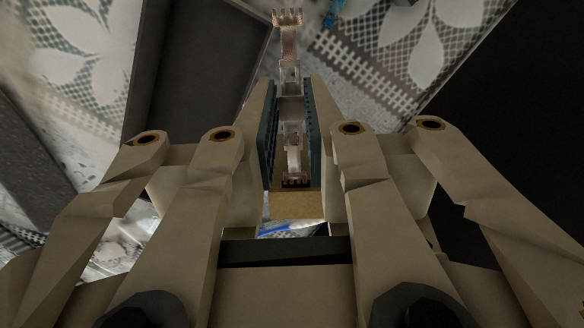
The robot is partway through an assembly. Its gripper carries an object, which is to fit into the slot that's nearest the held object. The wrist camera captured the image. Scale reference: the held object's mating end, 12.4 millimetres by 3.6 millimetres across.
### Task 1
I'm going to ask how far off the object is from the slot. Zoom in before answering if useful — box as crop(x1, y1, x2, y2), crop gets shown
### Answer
crop(240, 90, 350, 200)
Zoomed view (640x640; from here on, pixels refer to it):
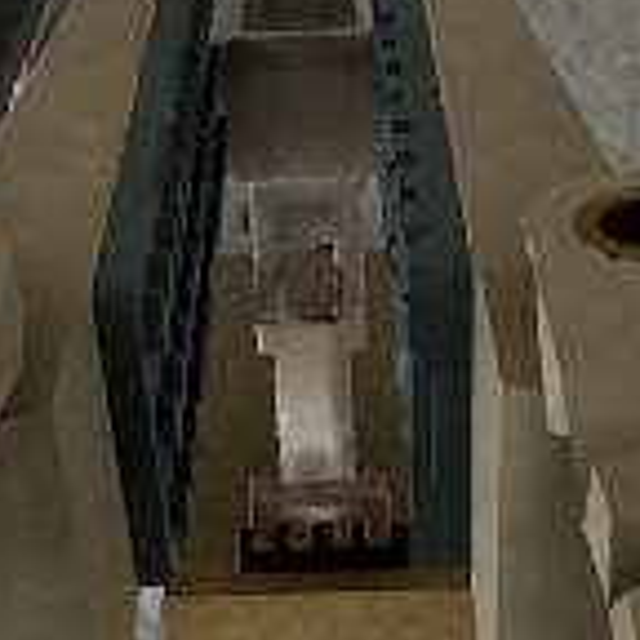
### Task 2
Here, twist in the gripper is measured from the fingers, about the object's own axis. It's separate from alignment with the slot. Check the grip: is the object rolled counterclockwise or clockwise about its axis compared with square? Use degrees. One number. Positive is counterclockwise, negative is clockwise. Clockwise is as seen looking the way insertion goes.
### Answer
1
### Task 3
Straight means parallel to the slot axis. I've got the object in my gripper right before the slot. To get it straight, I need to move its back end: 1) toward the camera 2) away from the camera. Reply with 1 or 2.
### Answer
1
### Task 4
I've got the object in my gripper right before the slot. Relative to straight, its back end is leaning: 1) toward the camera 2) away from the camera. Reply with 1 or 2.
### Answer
2
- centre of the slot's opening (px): (322, 547)
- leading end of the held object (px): (321, 541)
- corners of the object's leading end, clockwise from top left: (254, 535), (386, 529), (388, 547), (254, 553)
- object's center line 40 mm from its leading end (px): (301, 115)
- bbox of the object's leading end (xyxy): [254, 529, 388, 553]
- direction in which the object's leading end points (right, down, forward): [0.04, 0.90, 0.43]
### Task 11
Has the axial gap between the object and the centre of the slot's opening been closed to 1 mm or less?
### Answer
yes
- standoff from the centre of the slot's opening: 0.9 mm
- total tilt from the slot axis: 6 degrees
